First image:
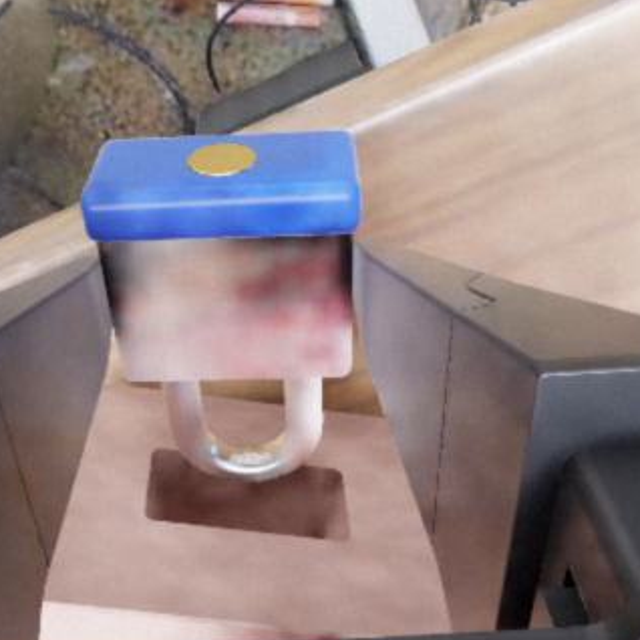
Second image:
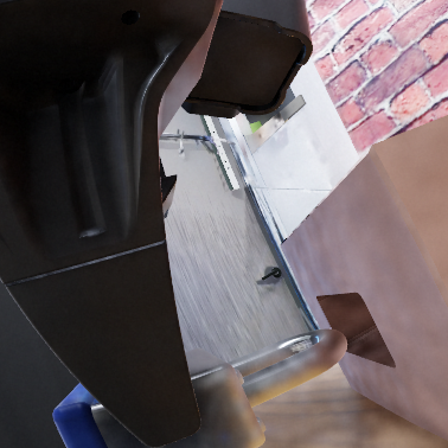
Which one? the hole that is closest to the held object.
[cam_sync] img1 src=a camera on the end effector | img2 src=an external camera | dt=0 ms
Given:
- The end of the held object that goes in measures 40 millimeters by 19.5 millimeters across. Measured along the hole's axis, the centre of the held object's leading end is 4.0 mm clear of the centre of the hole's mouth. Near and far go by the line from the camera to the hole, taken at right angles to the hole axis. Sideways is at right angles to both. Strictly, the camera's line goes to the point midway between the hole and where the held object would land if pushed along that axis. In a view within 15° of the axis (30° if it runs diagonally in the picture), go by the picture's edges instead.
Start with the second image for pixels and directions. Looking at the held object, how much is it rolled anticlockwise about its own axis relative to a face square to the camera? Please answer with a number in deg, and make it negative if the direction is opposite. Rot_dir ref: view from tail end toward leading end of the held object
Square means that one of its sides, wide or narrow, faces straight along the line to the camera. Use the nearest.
-14

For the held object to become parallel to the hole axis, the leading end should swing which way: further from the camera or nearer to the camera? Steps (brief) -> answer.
If it were straight, the held object would be seen about 77° from end-on
It's seen about 64° from end-on
Its tail end leans 77 - 64 = 13° nearer to the camera, so its leading end points further from the camera
Final answer: nearer

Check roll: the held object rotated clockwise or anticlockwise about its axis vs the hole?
clockwise

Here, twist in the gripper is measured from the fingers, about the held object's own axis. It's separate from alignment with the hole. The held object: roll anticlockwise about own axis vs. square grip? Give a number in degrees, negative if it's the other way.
-4

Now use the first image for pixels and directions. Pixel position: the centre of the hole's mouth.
(248, 492)

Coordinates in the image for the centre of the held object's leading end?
(249, 476)

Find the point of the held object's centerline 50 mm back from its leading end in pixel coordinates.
(231, 271)

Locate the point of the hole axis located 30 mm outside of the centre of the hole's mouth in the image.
(272, 377)

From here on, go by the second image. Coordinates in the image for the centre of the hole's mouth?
(349, 327)

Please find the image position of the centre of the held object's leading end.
(338, 335)

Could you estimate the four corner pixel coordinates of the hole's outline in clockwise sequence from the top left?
(315, 296), (359, 291), (398, 369), (342, 350)

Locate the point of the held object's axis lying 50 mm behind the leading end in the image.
(164, 409)

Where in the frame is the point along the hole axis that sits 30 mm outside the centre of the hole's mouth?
(252, 376)

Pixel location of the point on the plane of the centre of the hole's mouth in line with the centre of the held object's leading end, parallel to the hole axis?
(350, 329)

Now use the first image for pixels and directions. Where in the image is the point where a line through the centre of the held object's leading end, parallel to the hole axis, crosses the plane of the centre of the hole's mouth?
(246, 490)

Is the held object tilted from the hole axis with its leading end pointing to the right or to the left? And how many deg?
right, 12°
